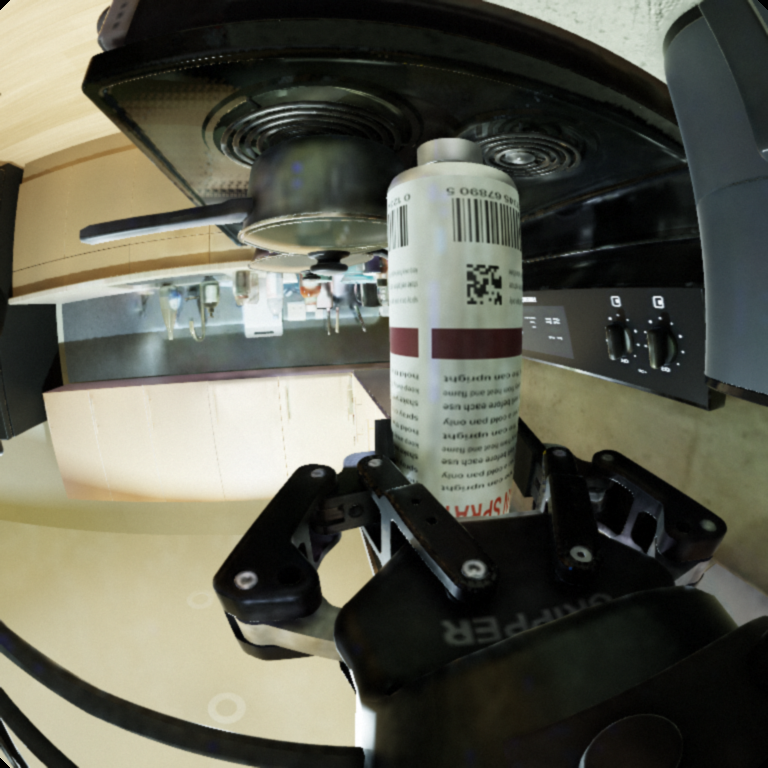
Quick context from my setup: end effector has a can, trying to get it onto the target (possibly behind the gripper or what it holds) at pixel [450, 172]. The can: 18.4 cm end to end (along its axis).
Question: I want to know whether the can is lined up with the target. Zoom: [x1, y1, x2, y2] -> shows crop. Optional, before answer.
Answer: [260, 80, 620, 440]
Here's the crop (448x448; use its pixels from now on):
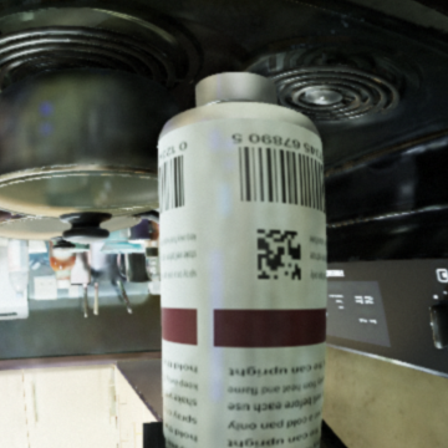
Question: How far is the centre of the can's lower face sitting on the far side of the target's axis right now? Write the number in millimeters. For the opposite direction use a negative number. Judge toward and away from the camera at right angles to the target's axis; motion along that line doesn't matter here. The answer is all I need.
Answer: 4.4
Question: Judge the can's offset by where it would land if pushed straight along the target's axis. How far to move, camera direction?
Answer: 4.4 mm toward the camera.
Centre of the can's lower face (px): (238, 129)
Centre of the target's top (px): (237, 114)
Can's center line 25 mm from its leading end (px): (242, 201)
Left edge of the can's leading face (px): (162, 132)
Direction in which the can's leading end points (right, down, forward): [-0.02, -0.98, -0.19]
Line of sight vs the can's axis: 70°
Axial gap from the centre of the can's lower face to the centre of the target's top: 3.6 mm
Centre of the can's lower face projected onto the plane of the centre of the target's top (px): (238, 119)
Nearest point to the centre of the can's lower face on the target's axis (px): (237, 124)
